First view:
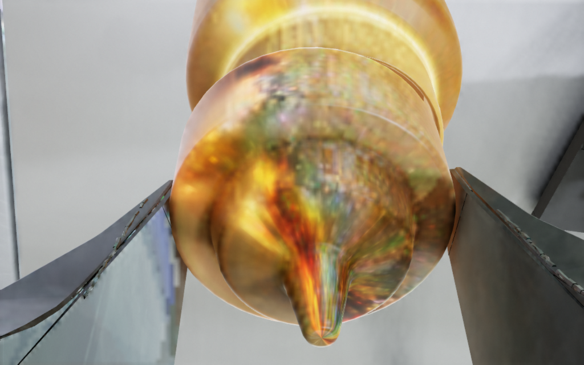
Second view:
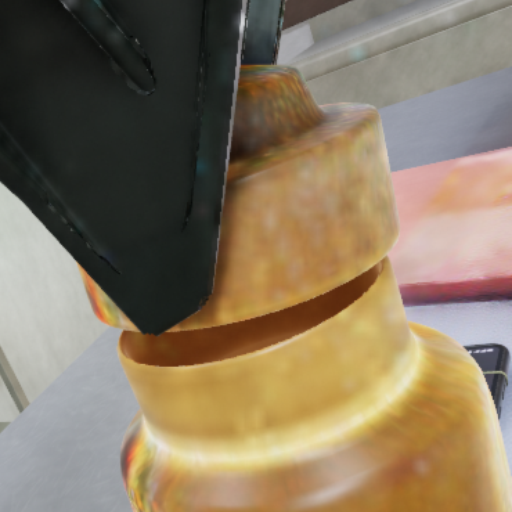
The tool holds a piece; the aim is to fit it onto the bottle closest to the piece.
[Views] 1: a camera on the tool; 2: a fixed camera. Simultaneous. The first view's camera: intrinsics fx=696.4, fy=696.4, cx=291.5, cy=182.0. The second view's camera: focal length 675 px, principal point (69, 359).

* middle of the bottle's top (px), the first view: (331, 150)
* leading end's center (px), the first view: (309, 166)
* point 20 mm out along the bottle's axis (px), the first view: (337, 209)
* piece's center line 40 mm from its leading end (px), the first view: (315, 293)
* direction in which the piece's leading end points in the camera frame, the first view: [0.00, -0.57, 0.82]
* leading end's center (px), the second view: (235, 265)
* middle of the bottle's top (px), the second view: (241, 297)
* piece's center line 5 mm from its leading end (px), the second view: (229, 240)
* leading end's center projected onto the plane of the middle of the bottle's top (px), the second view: (243, 287)
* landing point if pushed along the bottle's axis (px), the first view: (308, 153)

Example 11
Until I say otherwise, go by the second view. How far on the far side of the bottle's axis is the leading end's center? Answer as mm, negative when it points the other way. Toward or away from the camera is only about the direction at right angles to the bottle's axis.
5

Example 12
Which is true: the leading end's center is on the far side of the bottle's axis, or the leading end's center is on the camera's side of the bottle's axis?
far side

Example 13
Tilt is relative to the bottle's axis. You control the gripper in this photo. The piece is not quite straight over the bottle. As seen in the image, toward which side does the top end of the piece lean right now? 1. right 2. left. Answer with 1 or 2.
1

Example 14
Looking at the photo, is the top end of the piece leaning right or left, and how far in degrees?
Right, 4.8°

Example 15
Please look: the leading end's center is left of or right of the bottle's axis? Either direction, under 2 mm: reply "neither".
neither

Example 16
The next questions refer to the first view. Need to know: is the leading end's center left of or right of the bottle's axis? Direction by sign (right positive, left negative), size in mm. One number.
-5

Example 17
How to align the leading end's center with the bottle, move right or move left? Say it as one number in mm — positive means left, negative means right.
-5
